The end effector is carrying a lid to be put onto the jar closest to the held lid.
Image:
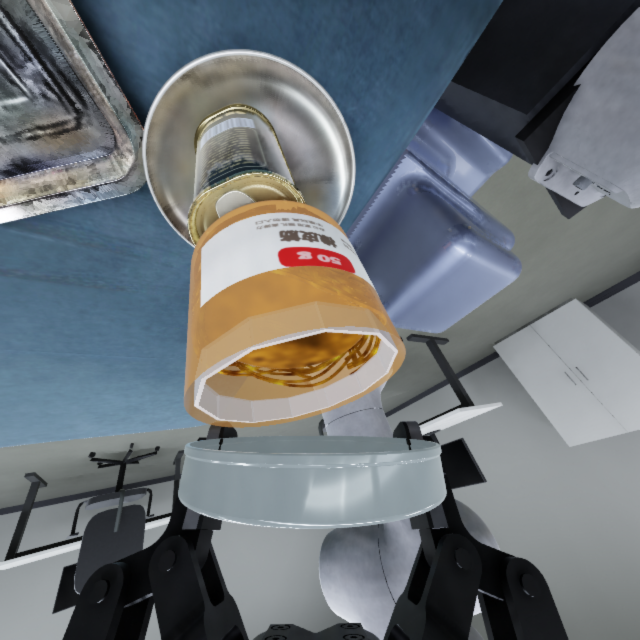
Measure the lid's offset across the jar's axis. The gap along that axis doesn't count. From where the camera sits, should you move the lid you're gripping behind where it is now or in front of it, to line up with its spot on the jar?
In front
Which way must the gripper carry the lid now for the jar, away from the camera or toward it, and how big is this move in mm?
Toward the camera, 5.7 mm.
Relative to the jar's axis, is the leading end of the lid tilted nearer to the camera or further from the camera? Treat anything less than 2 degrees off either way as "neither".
nearer
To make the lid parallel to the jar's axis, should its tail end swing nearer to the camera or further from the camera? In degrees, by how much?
nearer, 13 degrees
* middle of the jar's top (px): (303, 387)
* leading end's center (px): (314, 440)
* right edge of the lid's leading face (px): (427, 440)
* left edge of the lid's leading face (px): (197, 440)
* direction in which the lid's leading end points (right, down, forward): [0.00, -0.92, 0.39]
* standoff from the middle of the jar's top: 18.7 mm
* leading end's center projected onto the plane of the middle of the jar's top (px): (303, 392)
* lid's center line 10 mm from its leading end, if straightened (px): (321, 471)
